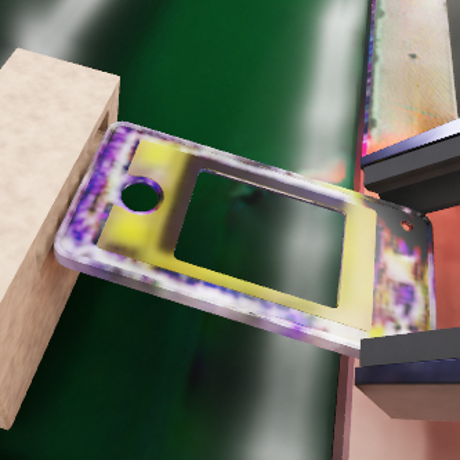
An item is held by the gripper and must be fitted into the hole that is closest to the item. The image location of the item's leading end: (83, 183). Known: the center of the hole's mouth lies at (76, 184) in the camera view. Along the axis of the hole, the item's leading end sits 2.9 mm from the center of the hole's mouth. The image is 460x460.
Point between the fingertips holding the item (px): (366, 275)
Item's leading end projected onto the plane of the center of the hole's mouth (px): (73, 180)
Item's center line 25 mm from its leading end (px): (165, 208)
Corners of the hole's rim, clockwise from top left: (108, 108), (107, 134), (38, 273), (34, 249)
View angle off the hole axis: 76.0 degrees
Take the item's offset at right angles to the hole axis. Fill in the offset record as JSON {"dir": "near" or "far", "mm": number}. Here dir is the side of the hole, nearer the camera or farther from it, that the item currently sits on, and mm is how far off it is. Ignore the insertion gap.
{"dir": "near", "mm": 3.9}
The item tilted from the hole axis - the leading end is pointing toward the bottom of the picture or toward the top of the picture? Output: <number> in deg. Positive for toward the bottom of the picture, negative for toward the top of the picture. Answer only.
-0.8
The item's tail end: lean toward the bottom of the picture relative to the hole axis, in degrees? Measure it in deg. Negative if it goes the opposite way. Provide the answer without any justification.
0.8
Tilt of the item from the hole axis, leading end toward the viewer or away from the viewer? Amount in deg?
1.6 degrees toward
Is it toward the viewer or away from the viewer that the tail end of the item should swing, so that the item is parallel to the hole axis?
Toward
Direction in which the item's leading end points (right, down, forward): [-0.96, -0.29, 0.03]
